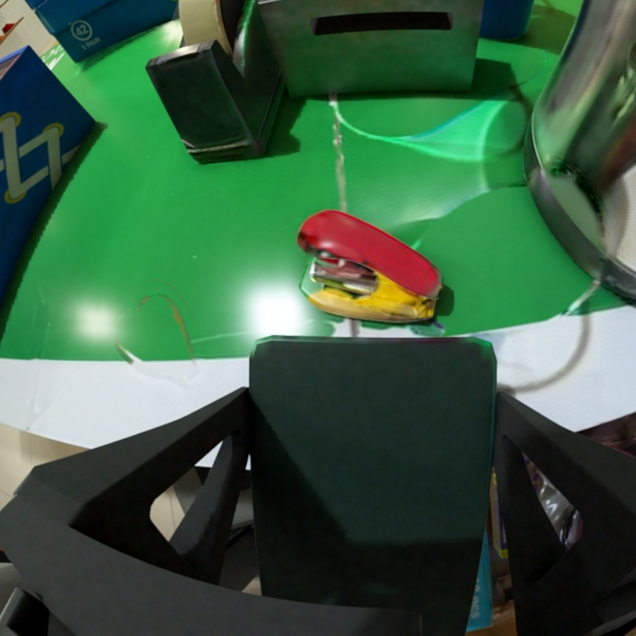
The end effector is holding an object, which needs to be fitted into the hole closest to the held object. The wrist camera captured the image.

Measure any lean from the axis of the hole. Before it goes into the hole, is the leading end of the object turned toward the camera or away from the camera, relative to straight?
toward
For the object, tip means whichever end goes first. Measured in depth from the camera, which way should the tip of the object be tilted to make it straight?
Away from the camera
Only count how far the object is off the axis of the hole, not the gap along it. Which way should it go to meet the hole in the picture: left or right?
Right
